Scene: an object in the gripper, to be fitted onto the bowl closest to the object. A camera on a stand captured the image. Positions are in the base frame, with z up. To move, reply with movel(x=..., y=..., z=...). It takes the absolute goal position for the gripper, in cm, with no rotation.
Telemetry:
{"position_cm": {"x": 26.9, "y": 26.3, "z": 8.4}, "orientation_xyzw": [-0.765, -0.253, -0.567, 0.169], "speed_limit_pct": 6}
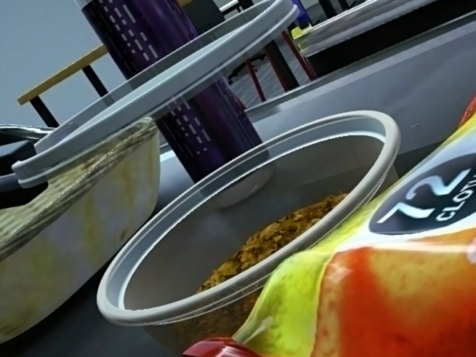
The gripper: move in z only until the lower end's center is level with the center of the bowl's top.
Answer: movel(x=26.9, y=26.3, z=4.2)
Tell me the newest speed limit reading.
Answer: 6%
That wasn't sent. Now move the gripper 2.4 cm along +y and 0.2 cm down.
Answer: movel(x=26.9, y=28.7, z=8.2)
